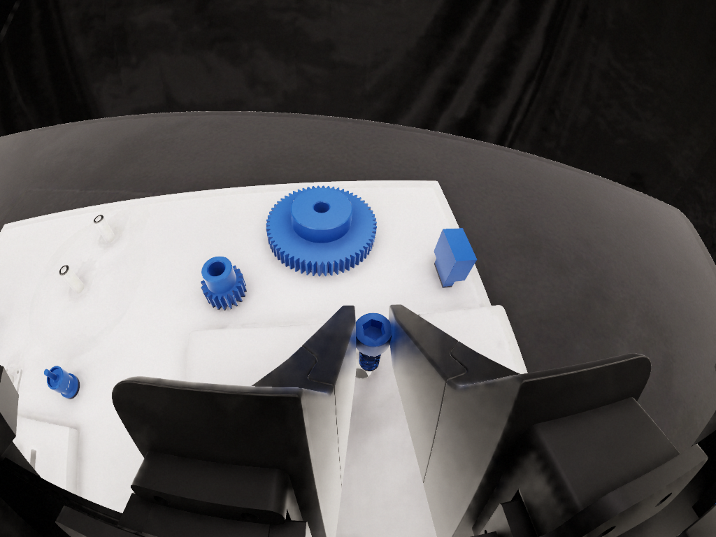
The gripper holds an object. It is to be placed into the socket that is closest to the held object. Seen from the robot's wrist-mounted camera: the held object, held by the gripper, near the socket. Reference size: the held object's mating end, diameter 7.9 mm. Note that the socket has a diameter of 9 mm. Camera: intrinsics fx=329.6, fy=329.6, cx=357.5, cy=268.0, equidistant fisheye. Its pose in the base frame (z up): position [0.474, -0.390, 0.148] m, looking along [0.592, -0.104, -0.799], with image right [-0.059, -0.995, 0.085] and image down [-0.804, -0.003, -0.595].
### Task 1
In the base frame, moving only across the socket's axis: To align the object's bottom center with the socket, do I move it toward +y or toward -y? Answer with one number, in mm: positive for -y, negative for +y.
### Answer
-2.4
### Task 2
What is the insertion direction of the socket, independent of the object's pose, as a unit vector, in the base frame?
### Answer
[0.00, 0.00, -1.00]
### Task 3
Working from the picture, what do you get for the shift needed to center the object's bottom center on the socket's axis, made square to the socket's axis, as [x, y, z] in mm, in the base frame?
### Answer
[0.1, 2.4, 0.0]
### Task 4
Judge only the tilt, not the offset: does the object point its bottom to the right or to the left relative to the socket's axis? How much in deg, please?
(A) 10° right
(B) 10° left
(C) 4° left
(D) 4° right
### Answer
D
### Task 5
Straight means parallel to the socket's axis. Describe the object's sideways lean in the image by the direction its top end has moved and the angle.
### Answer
Left, 4°
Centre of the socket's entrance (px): [361, 367]
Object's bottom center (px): [369, 361]
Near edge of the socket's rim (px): [358, 377]
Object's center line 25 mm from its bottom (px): [372, 333]
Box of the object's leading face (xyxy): [358, 352, 379, 371]
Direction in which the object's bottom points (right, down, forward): [-0.02, 0.62, 0.78]
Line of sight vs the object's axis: 22°
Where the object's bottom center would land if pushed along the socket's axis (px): [367, 368]
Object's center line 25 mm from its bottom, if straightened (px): [377, 335]
